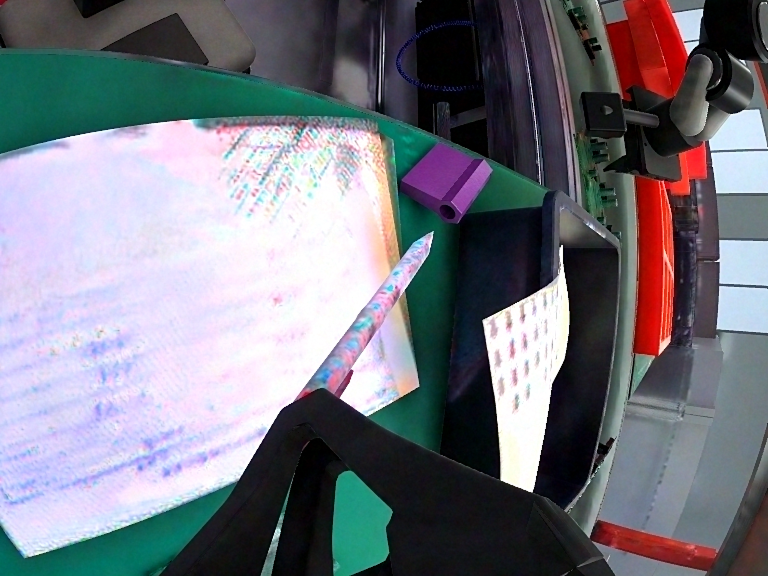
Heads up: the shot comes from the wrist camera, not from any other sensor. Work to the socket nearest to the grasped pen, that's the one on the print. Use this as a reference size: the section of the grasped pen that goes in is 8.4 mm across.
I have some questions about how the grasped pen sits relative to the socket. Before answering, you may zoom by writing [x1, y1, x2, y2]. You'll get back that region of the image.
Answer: [360, 150, 500, 290]
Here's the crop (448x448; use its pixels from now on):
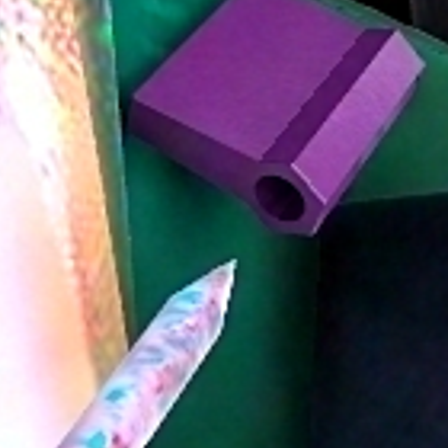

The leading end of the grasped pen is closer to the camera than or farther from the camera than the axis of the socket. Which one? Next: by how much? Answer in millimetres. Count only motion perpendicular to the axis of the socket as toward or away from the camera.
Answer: 7 mm closer

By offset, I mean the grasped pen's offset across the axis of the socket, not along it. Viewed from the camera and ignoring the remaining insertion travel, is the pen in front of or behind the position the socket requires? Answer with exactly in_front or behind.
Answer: in_front

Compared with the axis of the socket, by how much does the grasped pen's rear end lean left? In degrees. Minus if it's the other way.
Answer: -1

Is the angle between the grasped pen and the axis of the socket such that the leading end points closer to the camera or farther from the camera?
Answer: Farther
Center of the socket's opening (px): (279, 198)
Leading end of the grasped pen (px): (233, 261)
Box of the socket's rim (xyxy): [254, 175, 305, 221]
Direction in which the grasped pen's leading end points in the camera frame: [0.44, -0.59, 0.67]
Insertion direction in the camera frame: [0.55, -0.71, 0.44]
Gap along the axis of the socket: 22 mm
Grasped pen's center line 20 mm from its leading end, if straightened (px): (164, 351)
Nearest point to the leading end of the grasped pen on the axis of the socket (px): (215, 282)
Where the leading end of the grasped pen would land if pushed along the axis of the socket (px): (298, 176)
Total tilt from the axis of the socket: 16°
